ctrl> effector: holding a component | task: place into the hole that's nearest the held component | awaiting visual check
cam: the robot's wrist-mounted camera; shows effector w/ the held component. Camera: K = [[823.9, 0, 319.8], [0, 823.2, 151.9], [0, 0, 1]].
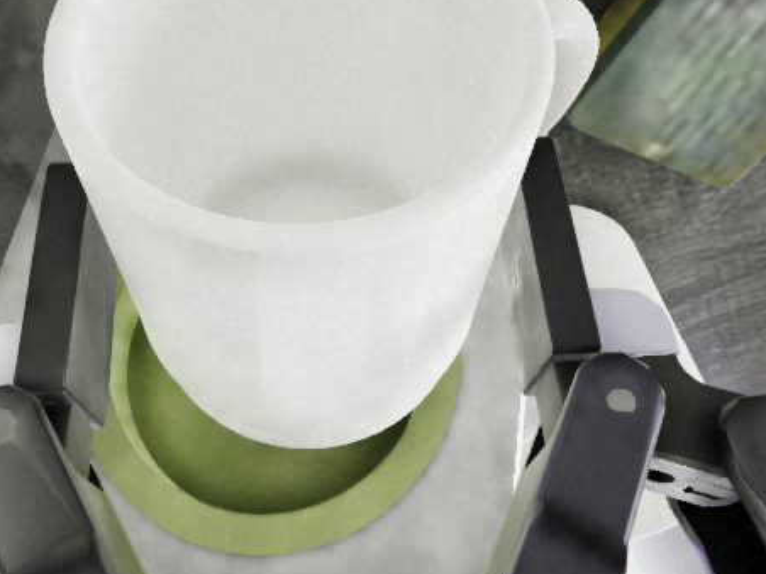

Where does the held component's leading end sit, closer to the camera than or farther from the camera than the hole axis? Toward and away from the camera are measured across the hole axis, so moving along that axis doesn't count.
farther
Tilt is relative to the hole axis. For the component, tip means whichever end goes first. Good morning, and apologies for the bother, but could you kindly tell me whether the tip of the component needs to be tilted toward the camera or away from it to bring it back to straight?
Away
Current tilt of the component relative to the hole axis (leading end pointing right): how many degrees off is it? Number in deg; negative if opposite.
-3
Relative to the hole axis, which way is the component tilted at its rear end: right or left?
right
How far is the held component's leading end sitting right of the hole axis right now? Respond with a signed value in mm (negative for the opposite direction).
10.9
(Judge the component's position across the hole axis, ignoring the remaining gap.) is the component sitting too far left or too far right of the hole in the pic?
too far right
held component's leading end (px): (308, 297)
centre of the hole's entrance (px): (267, 340)
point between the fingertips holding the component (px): (302, 149)
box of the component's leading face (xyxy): [158, 174, 458, 449]
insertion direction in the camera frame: [0.02, 0.45, 0.89]
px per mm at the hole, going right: 4.5
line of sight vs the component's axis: 25°
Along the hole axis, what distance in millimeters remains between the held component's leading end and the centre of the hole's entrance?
Hard to tell from nearly end-on: about 1 to 21 mm. A side view would settle it.
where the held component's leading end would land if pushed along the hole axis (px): (309, 304)
